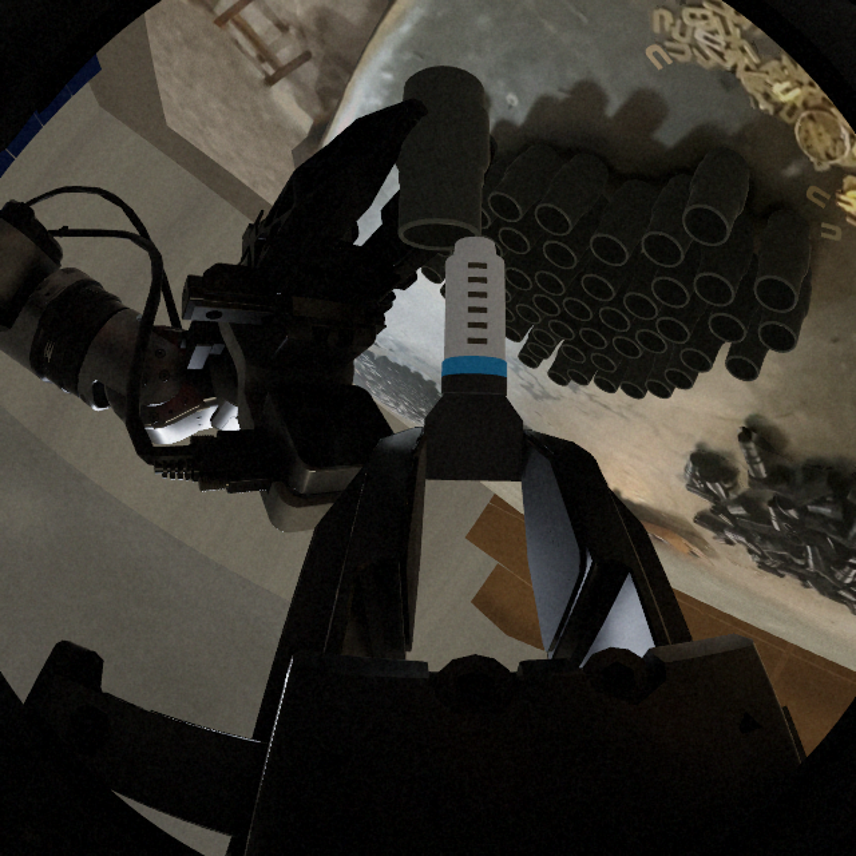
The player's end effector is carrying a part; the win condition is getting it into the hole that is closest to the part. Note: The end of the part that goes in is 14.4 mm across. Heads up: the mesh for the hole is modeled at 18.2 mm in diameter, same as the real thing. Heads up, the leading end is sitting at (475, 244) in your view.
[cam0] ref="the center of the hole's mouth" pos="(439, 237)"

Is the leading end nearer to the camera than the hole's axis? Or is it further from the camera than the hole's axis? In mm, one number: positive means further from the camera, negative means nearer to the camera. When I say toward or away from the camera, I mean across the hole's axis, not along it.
0
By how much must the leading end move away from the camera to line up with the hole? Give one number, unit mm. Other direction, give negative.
0
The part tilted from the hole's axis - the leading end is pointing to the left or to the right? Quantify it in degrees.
left, 1°
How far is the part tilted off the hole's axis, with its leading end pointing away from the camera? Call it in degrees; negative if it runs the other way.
4
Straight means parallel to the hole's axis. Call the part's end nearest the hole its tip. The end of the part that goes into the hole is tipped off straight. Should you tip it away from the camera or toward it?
toward
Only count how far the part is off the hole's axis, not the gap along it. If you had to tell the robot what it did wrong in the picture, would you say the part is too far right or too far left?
I'd say it's too far right.
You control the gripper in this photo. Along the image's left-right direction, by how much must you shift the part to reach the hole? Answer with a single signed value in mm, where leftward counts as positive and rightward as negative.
+9 mm
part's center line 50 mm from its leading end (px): (473, 445)
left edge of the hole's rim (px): (402, 237)
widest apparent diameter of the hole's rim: 73 px
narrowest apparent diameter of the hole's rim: 26 px
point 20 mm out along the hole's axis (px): (436, 313)
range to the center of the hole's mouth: 11.3 cm
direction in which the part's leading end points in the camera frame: [0.02, -1.00, 0.01]
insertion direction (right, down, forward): [0.03, -1.00, -0.06]
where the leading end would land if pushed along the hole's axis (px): (475, 238)
